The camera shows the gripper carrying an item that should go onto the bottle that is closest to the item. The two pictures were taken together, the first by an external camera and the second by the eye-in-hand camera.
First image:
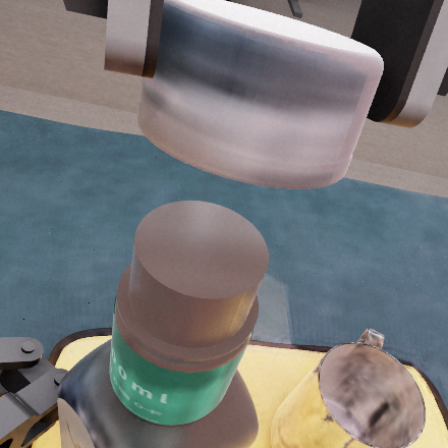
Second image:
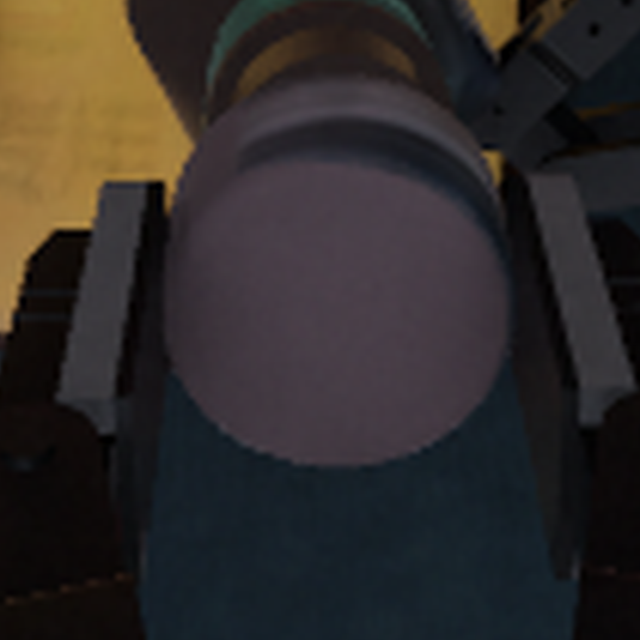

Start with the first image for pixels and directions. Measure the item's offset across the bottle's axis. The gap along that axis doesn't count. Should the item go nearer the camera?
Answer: No
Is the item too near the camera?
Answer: Yes
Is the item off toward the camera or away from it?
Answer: toward
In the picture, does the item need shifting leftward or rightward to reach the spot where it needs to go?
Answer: It needs shifting leftward.
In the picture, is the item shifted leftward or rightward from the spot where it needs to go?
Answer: It's shifted rightward.
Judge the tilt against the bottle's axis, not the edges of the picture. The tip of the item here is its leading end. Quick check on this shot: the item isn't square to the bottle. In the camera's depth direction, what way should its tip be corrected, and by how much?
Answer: Away from the camera, 11°
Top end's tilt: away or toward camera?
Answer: away
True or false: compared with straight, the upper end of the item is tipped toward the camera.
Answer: False
